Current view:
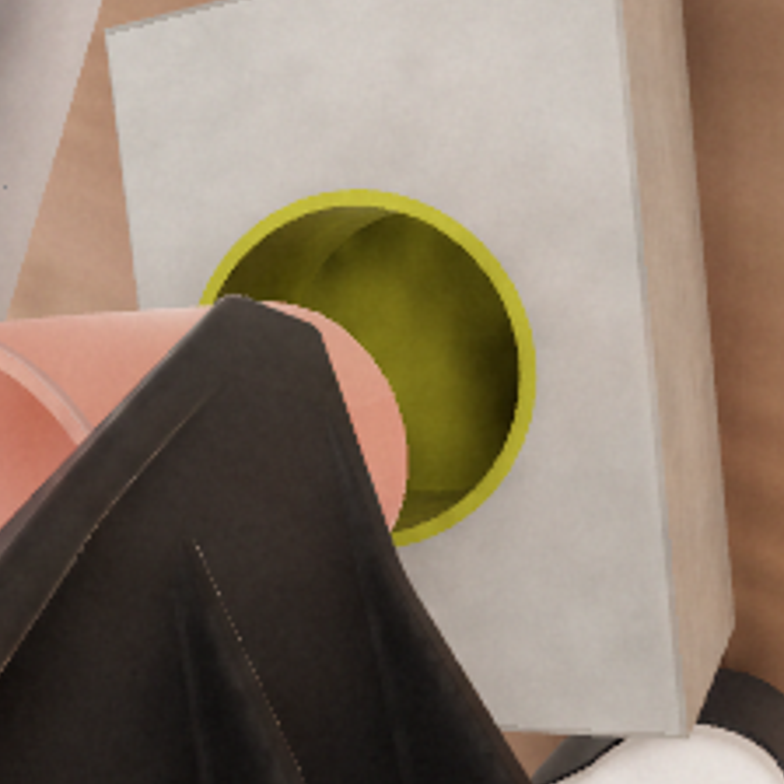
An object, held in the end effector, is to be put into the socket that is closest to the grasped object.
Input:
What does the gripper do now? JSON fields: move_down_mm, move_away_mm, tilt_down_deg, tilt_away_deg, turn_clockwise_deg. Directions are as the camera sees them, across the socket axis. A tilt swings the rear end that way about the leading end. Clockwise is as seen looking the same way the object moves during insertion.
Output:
{"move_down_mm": -5.2, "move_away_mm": -6.7, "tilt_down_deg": -2, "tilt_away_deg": -13, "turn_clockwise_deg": 0}
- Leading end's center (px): (293, 439)
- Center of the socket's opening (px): (350, 374)
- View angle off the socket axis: 21°
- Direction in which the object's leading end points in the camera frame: [0.66, -0.23, 0.72]
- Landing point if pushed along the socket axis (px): (314, 431)
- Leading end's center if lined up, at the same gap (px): (329, 380)
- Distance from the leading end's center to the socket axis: 8.5 mm
